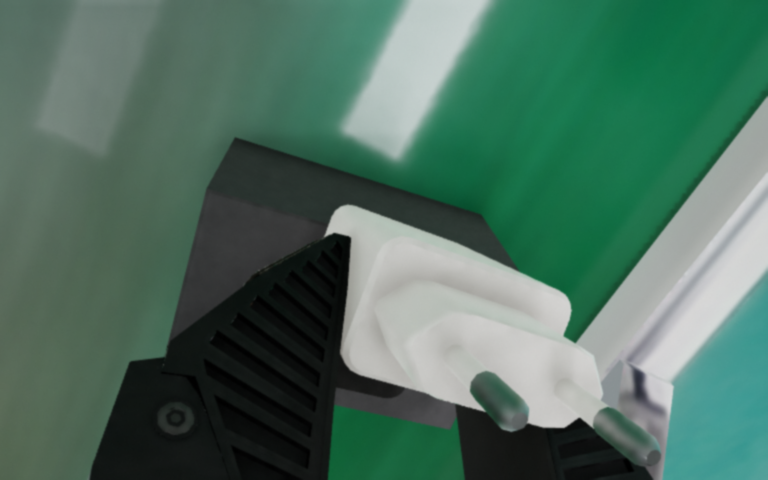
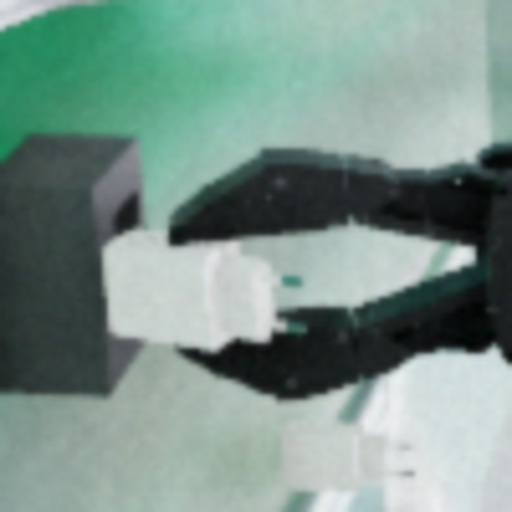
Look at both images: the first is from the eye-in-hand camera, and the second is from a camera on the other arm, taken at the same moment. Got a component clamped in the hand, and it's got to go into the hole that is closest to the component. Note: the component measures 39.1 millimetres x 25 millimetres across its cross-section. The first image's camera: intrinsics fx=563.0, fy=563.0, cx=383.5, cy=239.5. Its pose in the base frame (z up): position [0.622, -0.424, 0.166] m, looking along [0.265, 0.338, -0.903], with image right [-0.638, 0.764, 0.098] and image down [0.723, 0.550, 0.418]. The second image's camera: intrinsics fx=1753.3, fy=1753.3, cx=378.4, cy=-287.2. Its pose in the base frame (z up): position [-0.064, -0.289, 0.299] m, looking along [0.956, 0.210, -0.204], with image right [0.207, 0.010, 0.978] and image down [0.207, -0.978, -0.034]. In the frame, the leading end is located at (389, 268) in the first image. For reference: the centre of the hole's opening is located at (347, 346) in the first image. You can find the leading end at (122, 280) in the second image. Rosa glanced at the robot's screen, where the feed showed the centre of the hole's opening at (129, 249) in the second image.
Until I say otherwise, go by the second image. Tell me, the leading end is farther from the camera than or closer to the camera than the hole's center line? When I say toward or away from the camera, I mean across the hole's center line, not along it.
closer
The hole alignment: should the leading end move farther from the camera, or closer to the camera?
farther
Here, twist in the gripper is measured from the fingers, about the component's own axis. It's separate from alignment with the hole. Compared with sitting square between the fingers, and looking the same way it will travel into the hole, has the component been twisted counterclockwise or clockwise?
counterclockwise
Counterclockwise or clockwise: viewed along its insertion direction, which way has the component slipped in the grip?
It has slipped counterclockwise in the grip.
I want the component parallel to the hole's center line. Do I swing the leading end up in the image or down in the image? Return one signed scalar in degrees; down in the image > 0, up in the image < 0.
4
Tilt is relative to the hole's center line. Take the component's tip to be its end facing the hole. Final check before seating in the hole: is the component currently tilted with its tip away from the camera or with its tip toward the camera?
It is tilted with its tip 16° away from the camera.
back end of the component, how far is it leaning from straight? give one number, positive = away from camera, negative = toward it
-16°
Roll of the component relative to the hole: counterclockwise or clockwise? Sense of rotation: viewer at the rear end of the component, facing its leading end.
clockwise
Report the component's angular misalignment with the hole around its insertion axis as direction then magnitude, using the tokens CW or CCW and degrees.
CW 4
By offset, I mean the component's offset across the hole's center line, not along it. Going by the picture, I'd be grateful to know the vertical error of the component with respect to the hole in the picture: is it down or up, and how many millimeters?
Down, 13.0 mm
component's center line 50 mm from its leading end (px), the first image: (459, 329)
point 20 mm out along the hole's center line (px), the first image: (350, 390)
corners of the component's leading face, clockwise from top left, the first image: (337, 199), (470, 247), (437, 332), (303, 291)
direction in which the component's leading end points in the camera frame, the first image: [-0.24, -0.16, 0.96]
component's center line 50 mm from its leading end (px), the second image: (221, 294)
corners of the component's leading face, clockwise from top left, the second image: (100, 245), (136, 225), (144, 314), (108, 338)
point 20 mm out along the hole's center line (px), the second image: (173, 250)
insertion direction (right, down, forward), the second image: [-0.98, 0.03, 0.20]
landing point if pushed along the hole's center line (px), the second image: (104, 280)
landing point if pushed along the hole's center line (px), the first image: (386, 255)
